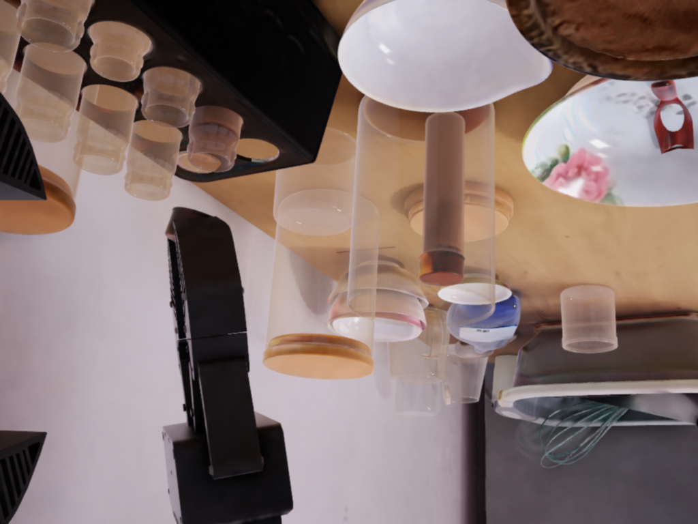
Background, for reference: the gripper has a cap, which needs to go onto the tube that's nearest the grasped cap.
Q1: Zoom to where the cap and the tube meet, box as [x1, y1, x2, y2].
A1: [110, 110, 270, 270]
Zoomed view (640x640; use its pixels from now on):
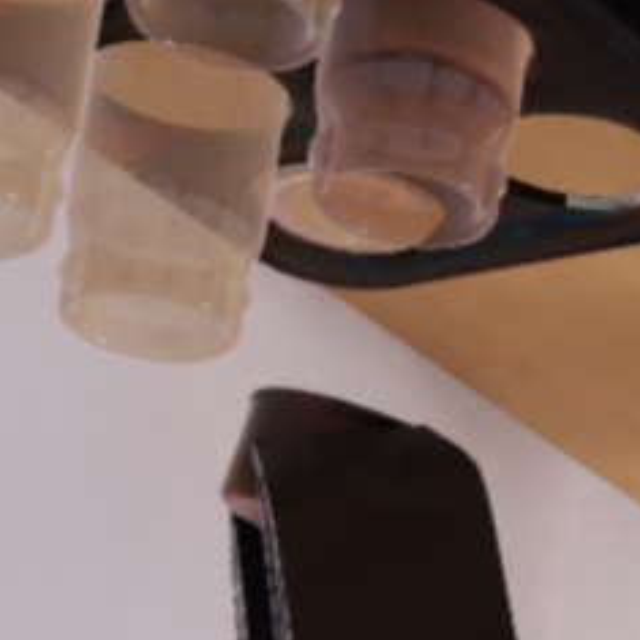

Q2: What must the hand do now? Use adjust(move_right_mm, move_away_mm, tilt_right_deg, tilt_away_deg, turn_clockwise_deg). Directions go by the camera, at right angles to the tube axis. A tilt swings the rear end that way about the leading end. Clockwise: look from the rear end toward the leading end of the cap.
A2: adjust(1.4, 4.3, 11, -10, 0)
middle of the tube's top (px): x=402, y=209
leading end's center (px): x=362, y=431
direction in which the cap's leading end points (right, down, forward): [0.28, -0.94, 0.21]
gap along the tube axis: 35.7 mm
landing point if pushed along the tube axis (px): x=394, y=194
